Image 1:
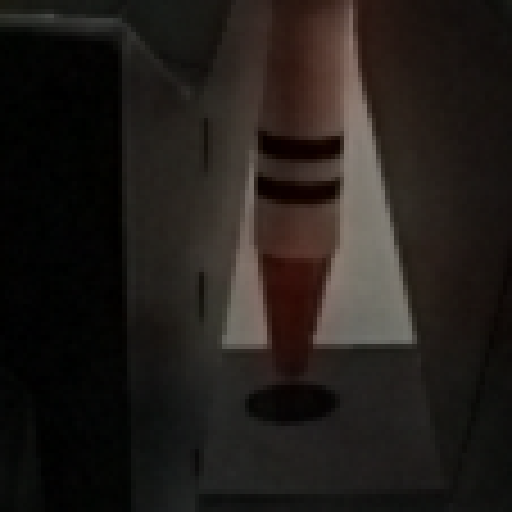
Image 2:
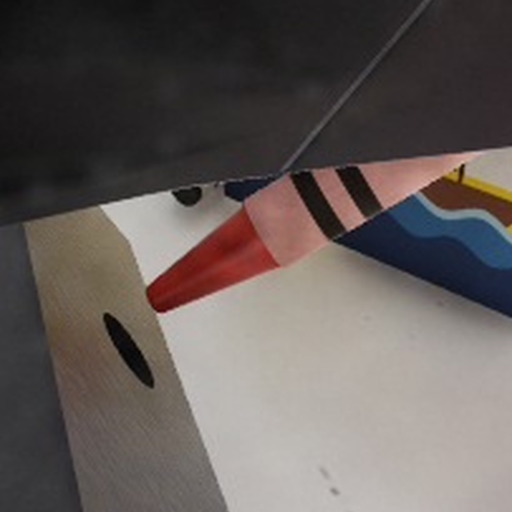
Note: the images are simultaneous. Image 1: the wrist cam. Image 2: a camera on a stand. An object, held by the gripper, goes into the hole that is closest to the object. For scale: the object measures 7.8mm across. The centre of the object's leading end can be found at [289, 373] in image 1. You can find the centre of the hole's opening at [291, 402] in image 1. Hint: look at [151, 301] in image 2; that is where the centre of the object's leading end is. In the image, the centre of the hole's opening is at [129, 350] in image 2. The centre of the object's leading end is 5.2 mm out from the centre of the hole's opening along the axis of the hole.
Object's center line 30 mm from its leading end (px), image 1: [303, 66]
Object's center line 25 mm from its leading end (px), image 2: [368, 172]
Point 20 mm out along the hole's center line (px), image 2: [290, 242]
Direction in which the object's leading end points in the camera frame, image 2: [-0.84, 0.52, 0.16]
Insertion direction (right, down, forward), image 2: [-0.83, 0.56, 0.08]
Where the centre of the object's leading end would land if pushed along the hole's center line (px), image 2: [109, 330]
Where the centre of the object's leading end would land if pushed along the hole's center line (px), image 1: [292, 420]
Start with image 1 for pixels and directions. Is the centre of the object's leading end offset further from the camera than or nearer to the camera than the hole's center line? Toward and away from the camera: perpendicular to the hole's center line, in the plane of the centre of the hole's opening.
Nearer
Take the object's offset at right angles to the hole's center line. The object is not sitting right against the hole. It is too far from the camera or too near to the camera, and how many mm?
Too near to the camera, by 3.8 mm.
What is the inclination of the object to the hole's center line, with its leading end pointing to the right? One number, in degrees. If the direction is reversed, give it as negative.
-5.3
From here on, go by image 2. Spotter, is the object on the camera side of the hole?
Yes
